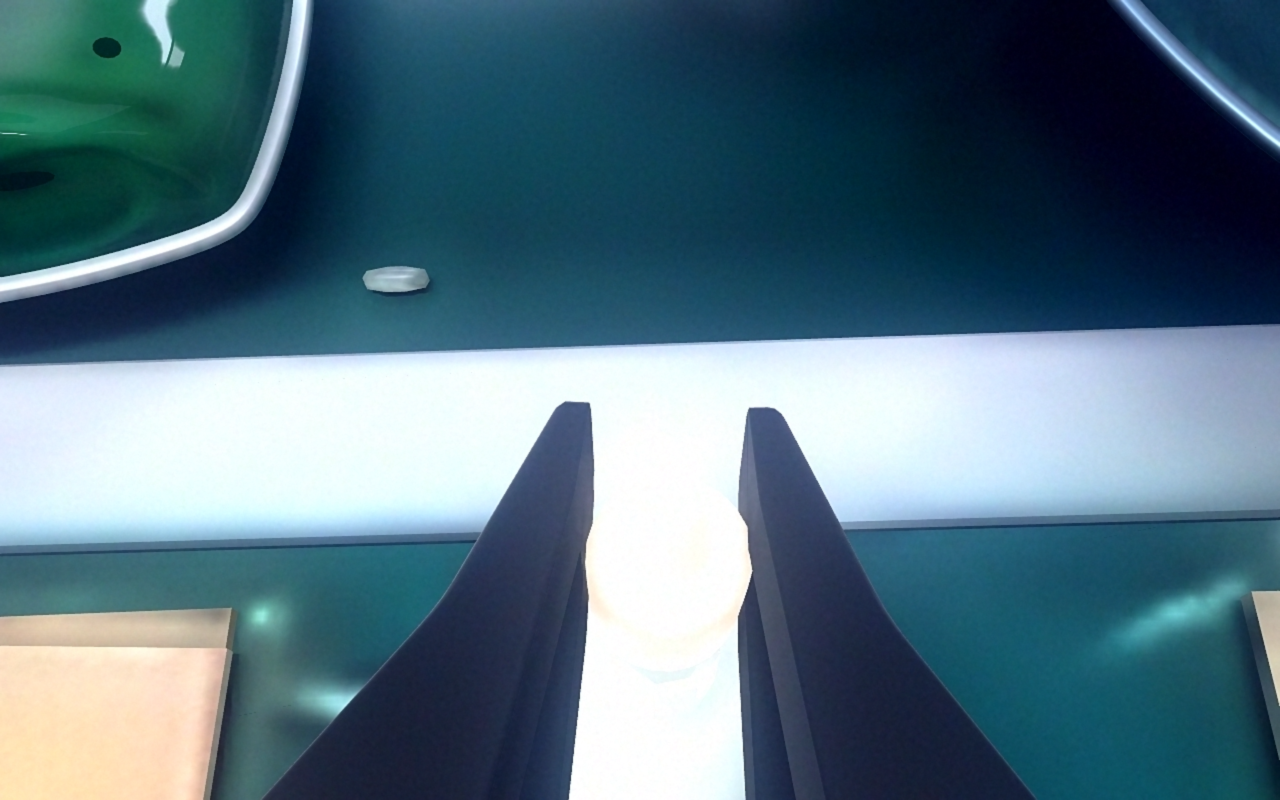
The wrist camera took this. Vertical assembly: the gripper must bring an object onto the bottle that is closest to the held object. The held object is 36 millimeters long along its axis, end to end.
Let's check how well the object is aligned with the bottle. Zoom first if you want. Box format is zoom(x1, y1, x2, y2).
zoom(430, 390, 840, 800)
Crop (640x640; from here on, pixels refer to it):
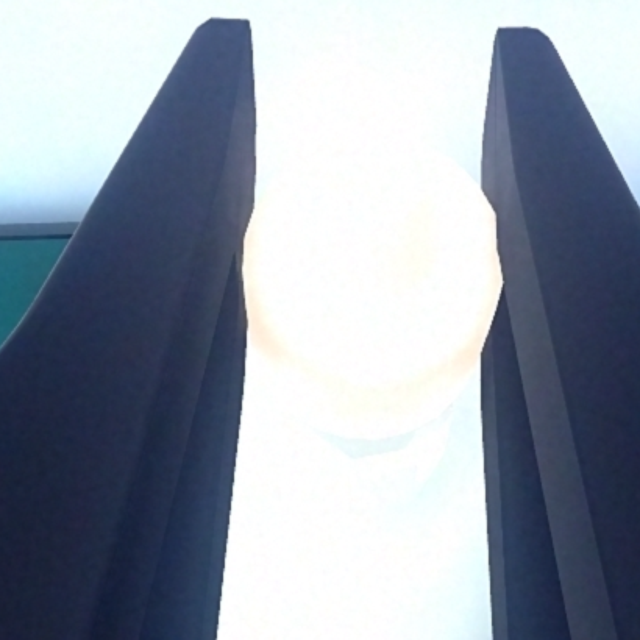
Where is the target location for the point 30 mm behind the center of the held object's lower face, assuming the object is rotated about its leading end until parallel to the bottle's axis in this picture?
(364, 175)
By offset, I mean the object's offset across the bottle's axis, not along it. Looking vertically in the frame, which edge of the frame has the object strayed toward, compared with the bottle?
The top edge
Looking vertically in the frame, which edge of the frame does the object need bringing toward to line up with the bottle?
The bottom edge
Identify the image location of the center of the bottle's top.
(365, 391)
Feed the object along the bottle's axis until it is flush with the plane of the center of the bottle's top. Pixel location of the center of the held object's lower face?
(366, 343)
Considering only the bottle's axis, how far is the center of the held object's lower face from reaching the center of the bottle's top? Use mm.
Unclear from nearly end-on: probably 0 to 9 mm. A side view would settle it.
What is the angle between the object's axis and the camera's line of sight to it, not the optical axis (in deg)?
12.6°
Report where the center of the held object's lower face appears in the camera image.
(366, 318)
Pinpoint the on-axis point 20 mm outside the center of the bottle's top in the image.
(364, 321)
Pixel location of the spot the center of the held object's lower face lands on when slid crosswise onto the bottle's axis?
(365, 369)
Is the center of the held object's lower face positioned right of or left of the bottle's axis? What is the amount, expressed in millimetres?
right, 0.1 mm
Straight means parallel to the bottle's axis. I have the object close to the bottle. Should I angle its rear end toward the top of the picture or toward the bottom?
Top
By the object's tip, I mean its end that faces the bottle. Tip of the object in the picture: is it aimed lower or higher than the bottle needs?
higher
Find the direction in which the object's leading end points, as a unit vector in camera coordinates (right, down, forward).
[0.02, 0.40, 0.92]
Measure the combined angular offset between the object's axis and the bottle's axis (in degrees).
2.5°
